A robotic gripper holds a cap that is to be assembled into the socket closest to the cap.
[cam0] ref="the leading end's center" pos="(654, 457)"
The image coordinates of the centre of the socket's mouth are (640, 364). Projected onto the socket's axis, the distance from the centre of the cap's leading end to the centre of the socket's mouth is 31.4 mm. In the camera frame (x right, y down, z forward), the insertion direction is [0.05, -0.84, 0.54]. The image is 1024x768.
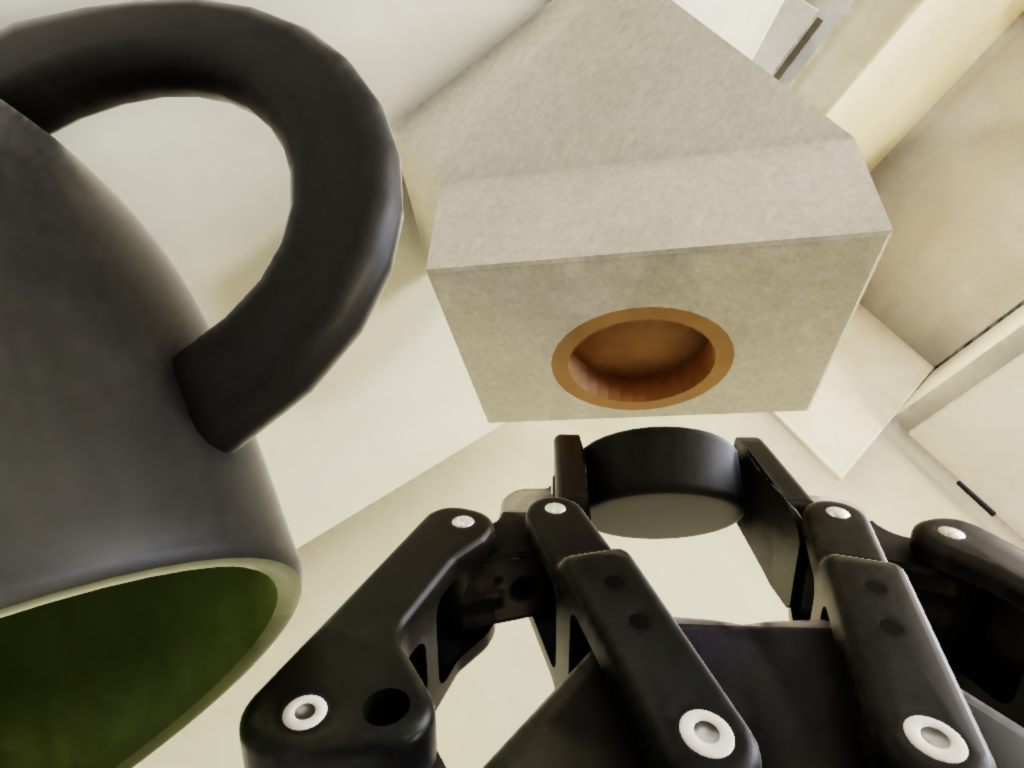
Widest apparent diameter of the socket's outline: 147 px
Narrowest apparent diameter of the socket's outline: 82 px
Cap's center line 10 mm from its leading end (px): (657, 492)
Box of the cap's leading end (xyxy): [576, 424, 737, 484]
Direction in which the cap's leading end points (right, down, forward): [0.04, -0.87, 0.49]
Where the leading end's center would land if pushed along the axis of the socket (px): (646, 363)
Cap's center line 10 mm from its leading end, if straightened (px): (657, 491)

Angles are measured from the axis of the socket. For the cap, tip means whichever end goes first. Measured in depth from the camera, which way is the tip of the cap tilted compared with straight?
Toward the camera

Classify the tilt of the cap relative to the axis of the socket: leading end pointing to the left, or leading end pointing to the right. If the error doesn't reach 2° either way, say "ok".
ok

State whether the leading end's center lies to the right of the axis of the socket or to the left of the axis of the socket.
Right

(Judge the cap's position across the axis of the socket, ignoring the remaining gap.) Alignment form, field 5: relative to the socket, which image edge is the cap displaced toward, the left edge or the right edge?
Right edge
